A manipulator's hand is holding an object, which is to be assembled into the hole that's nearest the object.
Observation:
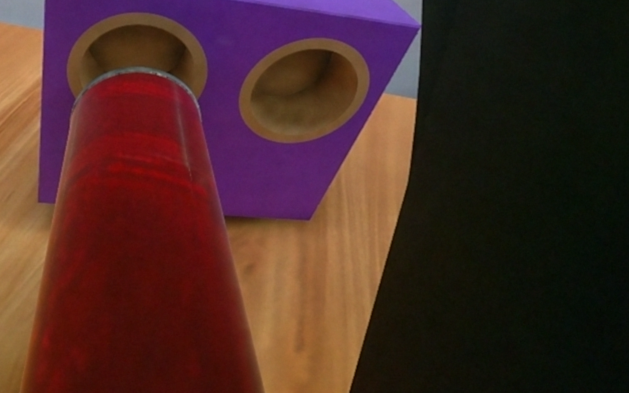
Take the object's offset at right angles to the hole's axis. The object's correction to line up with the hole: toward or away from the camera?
Toward
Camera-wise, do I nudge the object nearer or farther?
nearer
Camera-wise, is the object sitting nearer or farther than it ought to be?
farther
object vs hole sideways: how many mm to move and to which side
0.7 mm, right
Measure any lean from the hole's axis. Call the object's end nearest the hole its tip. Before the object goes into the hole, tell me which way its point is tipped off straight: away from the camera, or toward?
Away
